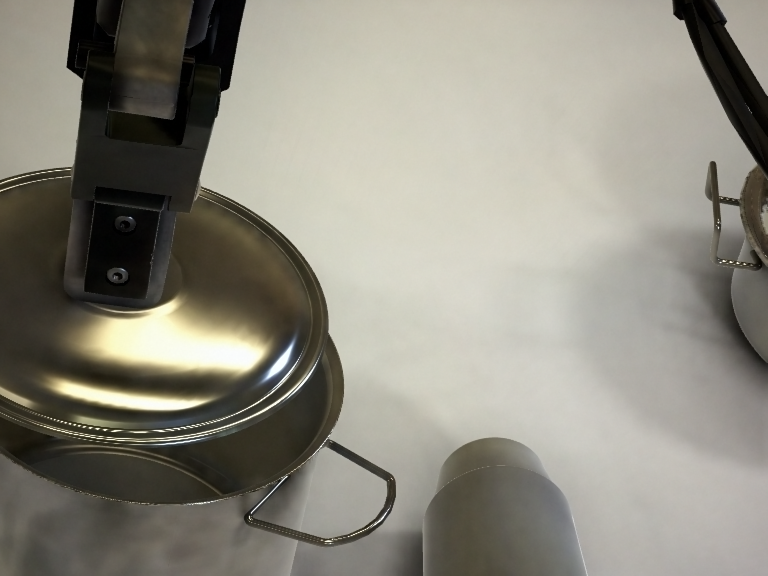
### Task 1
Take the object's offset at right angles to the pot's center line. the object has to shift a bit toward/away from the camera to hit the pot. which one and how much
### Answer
away, 5.9 mm

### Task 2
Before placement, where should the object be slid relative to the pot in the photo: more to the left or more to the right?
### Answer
It should be slid more to the right.

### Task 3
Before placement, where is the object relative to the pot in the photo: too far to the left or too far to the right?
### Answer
It's too far to the left.
